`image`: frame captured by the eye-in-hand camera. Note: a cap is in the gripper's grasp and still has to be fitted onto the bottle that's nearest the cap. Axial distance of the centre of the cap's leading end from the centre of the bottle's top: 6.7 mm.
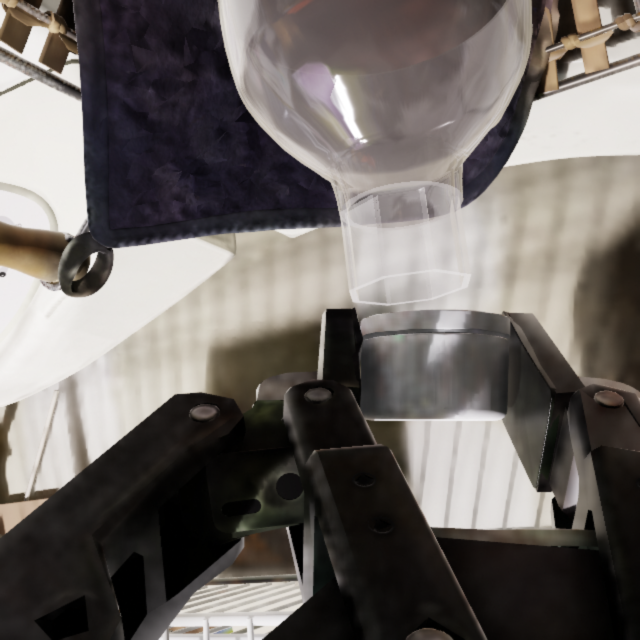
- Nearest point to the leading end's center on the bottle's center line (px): (414, 320)
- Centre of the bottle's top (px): (410, 289)
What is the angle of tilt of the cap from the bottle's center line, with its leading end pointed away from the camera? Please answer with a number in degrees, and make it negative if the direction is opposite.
-4
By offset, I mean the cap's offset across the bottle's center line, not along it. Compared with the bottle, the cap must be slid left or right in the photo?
Left
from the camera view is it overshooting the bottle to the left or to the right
to the right
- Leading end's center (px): (433, 320)
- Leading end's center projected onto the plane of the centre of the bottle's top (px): (429, 290)
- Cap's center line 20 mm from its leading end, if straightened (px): (447, 416)
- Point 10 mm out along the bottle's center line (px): (416, 335)
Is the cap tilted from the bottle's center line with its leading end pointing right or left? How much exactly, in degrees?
Right, 7°
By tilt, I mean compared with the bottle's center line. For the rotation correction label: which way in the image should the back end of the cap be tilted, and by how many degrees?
Right, 7°
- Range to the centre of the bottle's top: 15.7 cm
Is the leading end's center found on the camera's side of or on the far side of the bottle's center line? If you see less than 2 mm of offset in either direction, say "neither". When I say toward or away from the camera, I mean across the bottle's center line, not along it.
Far side
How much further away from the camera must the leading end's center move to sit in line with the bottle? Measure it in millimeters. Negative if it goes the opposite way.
-3
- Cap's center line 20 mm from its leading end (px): (435, 417)
